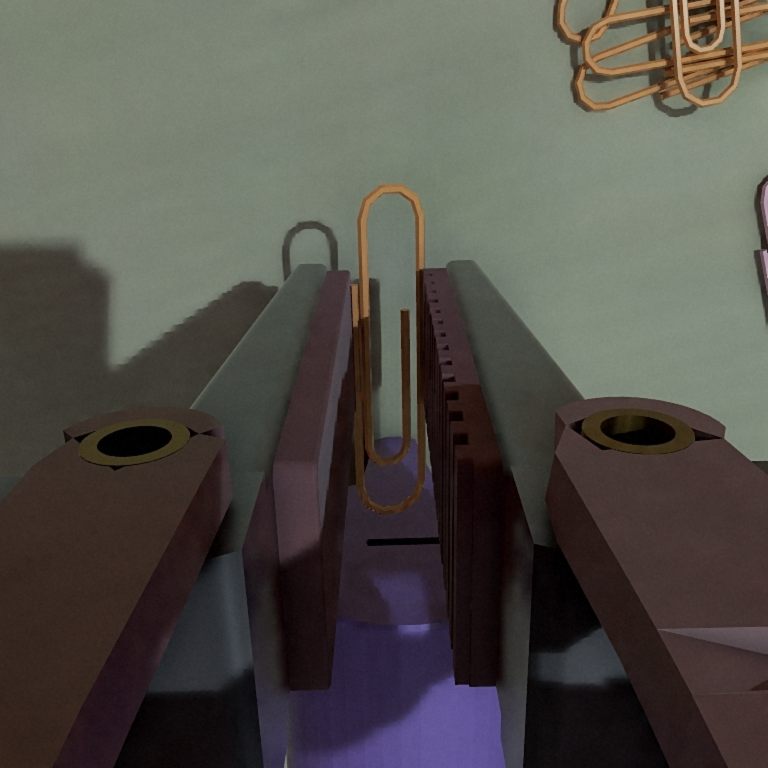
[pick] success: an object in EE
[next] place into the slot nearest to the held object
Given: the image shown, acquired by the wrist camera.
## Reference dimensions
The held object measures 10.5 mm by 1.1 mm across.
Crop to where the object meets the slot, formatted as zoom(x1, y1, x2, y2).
zoom(210, 250, 580, 620)
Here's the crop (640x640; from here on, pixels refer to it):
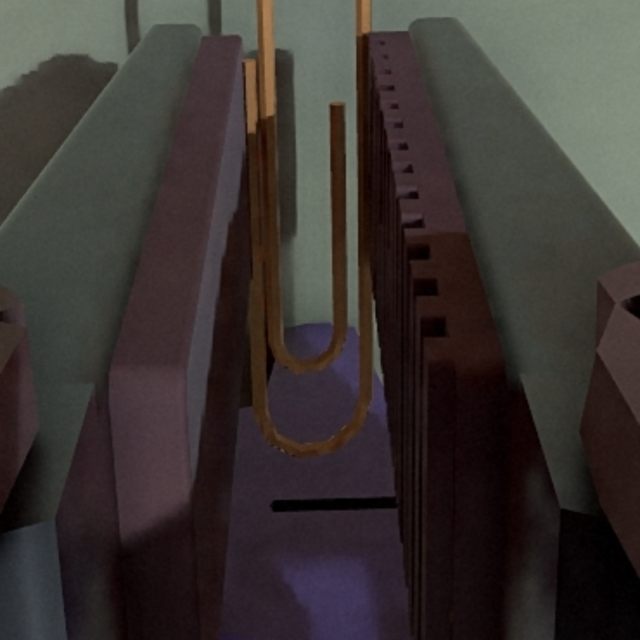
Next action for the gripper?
Twist the object 14° clockwise, as seen from its back end. Move the object 2 mm right. Then slide it straight in.
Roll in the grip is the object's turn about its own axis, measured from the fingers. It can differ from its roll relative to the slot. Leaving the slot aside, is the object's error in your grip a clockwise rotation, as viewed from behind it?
No
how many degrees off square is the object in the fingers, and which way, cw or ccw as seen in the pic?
15° ccw
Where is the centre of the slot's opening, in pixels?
(334, 504)
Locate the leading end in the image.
(315, 455)
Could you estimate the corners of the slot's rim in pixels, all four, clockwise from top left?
(269, 500), (399, 496), (401, 508), (269, 512)
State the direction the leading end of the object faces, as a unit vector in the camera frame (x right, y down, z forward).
[0.02, 0.93, 0.36]
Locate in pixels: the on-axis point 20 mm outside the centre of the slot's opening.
(332, 290)
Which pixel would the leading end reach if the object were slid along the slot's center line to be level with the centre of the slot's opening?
(316, 502)
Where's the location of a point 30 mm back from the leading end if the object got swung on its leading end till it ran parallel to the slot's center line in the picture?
(309, 115)
